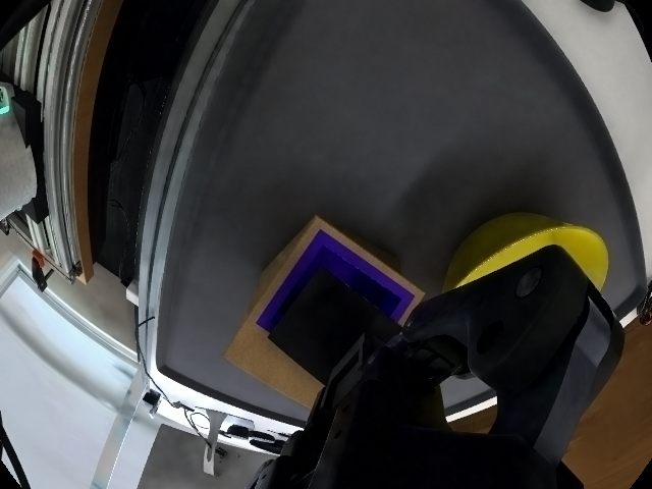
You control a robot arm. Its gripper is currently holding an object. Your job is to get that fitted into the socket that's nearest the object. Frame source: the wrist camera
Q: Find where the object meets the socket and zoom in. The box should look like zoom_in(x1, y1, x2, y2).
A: zoom_in(180, 160, 470, 450)
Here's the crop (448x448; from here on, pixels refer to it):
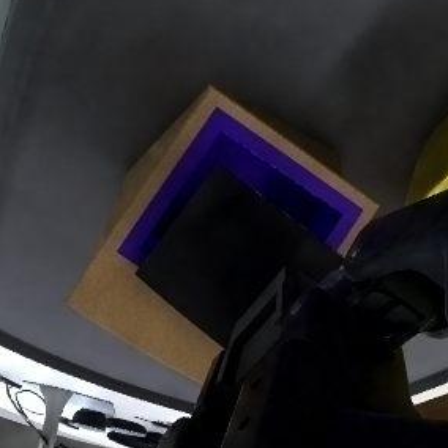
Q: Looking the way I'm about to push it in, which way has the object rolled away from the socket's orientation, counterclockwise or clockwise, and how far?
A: Clockwise, 1.8°.
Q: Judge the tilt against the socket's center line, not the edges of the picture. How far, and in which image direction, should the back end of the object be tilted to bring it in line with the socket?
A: 10.2° to the right
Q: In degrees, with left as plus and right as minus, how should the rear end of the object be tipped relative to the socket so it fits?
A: -10.2°
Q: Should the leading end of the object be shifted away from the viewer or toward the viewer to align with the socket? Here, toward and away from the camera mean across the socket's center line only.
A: toward
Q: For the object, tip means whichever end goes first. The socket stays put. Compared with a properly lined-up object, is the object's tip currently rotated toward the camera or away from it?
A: The tip is rotated 7.6° away from the camera.
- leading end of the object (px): (236, 267)
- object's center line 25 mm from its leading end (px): (227, 286)
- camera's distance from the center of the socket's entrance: 17.3 cm
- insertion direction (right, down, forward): [-0.06, -0.02, 1.00]
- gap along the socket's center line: 10.8 mm
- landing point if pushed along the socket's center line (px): (234, 258)
